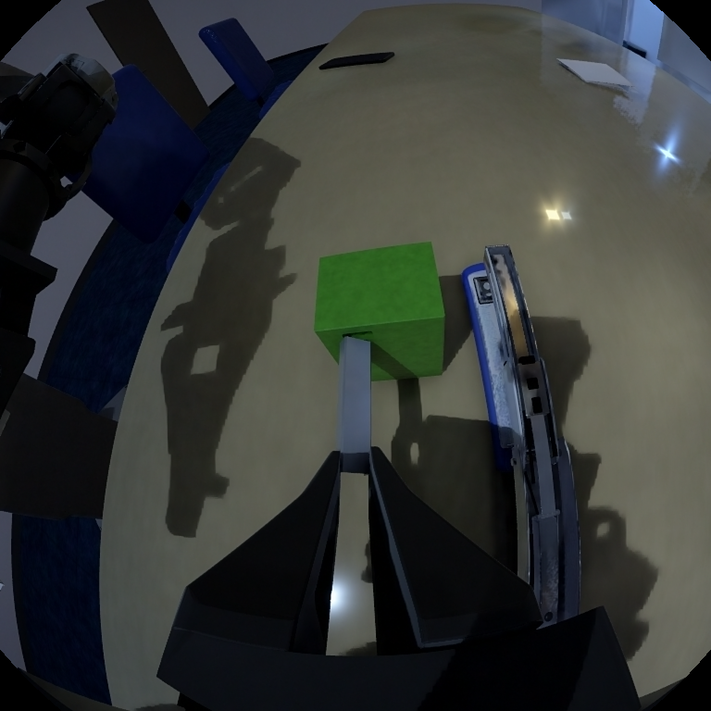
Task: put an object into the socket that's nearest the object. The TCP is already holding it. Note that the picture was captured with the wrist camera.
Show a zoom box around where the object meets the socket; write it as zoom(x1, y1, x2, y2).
zoom(270, 320, 430, 480)
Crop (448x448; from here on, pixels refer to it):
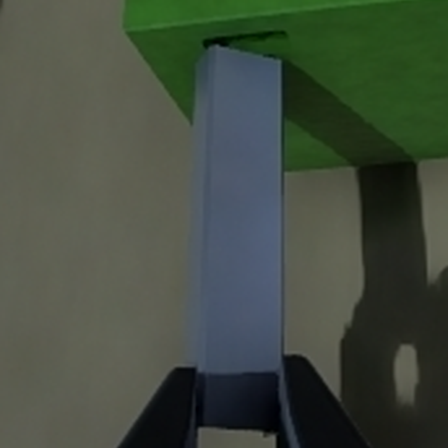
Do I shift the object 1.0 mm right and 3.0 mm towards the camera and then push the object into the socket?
Not yet. Tilt the object's rear end 3° away from the camera, pivoting on its leading end. Twist it 36° counterclockwise, as seen from its rear end. Then make that move, and push it straight in.
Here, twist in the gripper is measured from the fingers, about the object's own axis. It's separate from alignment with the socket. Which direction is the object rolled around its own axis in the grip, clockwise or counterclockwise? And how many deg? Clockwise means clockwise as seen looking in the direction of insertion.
Clockwise, 22°
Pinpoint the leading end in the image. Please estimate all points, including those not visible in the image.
(240, 62)
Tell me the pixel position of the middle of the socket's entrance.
(247, 45)
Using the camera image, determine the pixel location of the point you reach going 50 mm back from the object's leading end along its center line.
(234, 409)
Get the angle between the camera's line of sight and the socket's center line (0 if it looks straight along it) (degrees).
62°
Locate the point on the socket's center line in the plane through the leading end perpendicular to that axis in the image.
(247, 52)
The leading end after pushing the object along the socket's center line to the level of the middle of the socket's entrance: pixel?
(240, 55)
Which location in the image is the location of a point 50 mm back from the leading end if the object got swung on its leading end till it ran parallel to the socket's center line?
(241, 411)
